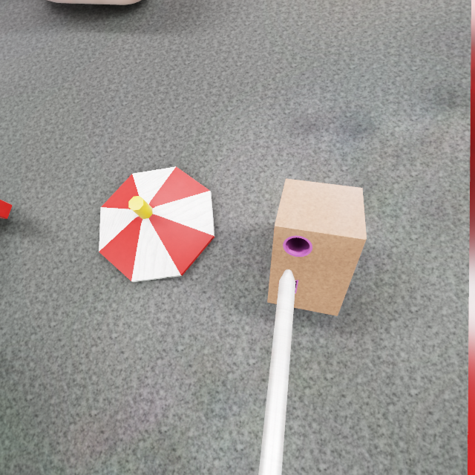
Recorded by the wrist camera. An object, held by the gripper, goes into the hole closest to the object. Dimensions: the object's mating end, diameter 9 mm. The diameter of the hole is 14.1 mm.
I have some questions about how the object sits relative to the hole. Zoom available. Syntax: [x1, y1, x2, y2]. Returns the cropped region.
[240, 190, 360, 310]
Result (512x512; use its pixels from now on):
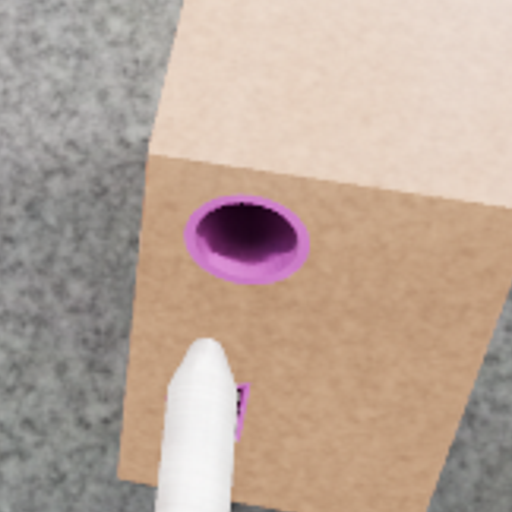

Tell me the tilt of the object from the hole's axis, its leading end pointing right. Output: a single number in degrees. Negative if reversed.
-3

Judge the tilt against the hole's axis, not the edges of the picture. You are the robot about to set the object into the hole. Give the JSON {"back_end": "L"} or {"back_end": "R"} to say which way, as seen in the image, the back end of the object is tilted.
{"back_end": "R"}

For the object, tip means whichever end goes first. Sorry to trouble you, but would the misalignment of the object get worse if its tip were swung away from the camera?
No

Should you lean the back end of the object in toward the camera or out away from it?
toward

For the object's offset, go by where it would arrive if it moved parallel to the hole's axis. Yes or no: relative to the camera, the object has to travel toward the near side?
Yes
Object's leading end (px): [207, 345]
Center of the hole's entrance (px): [246, 241]
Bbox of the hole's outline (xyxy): [194, 202, 299, 277]
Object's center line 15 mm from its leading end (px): [198, 446]
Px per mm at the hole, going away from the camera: 5.3
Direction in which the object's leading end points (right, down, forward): [0.17, -0.80, 0.57]
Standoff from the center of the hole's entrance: 0.013 m
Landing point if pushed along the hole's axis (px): [218, 276]
